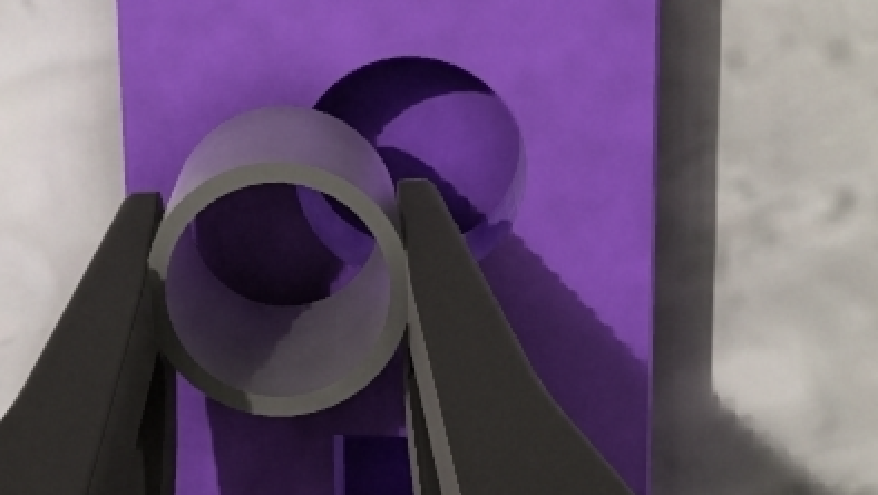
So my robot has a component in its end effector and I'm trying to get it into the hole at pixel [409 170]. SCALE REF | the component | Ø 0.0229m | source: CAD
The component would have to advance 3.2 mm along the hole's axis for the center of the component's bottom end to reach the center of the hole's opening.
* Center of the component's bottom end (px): [284, 216]
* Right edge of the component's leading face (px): [397, 217]
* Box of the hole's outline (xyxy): [294, 56, 526, 282]
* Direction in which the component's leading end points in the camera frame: [0.06, -0.21, 0.98]
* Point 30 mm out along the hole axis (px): [401, 248]
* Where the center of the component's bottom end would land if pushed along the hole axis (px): [287, 208]

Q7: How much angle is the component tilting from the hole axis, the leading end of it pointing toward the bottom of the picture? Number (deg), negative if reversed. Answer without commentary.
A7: -2

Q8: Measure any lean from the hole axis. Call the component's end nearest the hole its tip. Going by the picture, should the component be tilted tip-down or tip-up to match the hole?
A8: tip-down

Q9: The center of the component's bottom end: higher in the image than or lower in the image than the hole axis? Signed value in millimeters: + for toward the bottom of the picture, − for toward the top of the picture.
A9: 4.4

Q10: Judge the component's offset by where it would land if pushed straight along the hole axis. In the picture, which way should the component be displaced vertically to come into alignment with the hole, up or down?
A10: Up

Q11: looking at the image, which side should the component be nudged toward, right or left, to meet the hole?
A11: right

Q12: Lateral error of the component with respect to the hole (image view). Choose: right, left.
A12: Left

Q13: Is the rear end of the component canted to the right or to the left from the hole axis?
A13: Right

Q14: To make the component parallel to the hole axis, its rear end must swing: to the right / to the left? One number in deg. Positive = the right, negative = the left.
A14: -5
